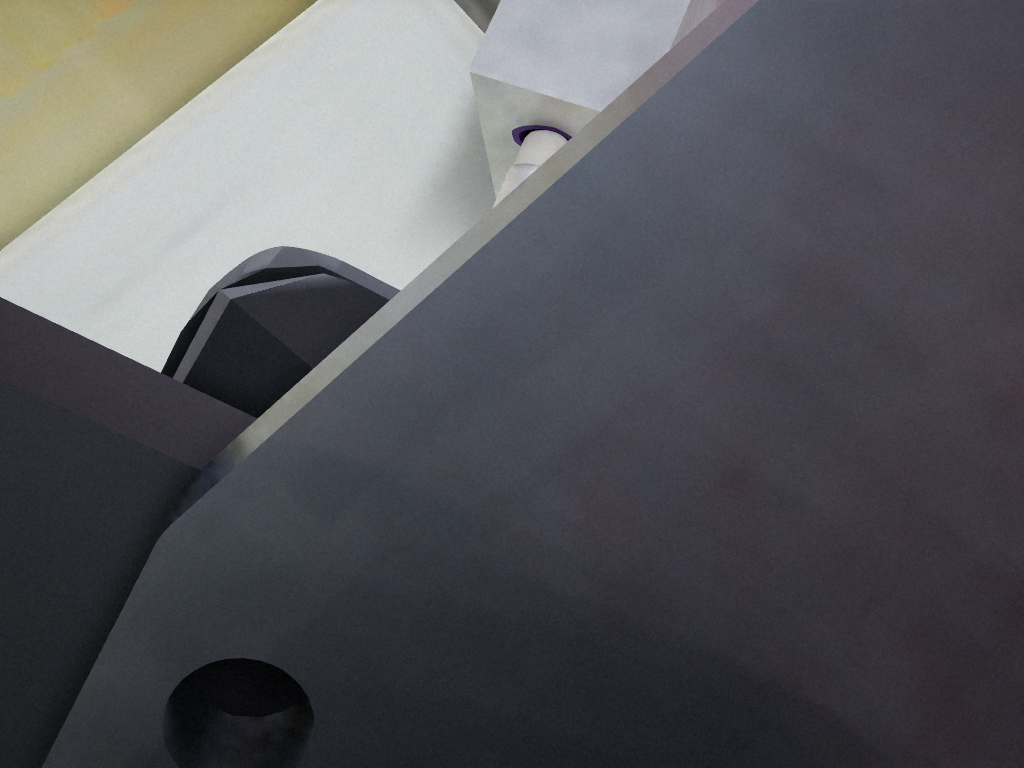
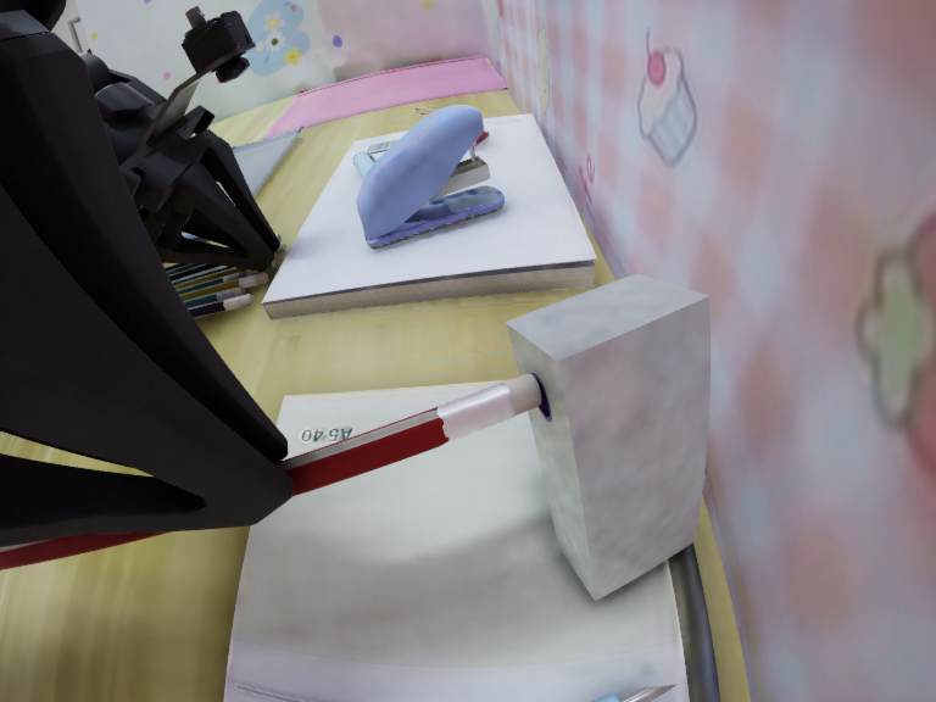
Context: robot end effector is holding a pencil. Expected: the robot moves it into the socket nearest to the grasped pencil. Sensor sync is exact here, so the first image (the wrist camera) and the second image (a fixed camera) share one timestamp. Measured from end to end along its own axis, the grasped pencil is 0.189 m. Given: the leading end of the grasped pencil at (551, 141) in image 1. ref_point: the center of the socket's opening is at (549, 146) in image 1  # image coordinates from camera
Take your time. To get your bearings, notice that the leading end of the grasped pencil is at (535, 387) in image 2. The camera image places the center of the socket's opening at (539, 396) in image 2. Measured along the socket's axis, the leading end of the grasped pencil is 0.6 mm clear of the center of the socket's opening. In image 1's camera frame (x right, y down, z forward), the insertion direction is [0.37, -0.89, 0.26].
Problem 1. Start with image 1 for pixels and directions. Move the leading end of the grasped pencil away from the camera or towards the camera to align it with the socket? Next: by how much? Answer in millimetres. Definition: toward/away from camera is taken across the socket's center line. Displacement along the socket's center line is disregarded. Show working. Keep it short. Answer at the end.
Image 1: leading end at (551, 141), socket at (549, 146)
Image 2: leading end at (535, 387), socket at (539, 396)
Let g be the gap along the axis, d the offset away from image 1's camera, and s the offset to the right in image 1
s ≈ 0.0 mm
In image 1 it looks -0.7 mm out along the axis: 0.89 g + 0.45 d = -0.7
In image 2 it looks -1.7 mm across the axis (down is positive): 0.67 d + 0.75 s = -1.7
Solving: g = 0.5 mm, d = -2.5 mm
Answer: 2.5 mm away
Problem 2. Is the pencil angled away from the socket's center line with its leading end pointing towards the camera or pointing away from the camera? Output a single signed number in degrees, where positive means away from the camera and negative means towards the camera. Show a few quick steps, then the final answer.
Leading end at (551, 141)
10 mm back along its center line: (524, 204)
If it were straight, that would be at (523, 205)
The difference has a component of 1.0 px towards the camera
At about 3.11 px/mm, that's 1.0 / 3.11 = 0.3 mm
Its back end leans asin(0.3 / 10) = 2° that way, so its leading end points away from the camera
Answer: 2
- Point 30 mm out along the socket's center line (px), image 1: (464, 340)
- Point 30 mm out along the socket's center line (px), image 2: (393, 454)
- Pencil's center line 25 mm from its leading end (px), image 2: (410, 434)
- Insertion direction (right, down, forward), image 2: [0.92, -0.35, 0.16]
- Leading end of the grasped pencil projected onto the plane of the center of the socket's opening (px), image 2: (538, 386)
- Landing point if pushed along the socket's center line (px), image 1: (553, 138)
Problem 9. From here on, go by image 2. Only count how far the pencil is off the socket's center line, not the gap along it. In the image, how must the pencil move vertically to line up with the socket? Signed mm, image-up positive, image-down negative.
-1.8 mm
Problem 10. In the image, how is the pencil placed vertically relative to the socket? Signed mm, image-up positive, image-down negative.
+1.8 mm
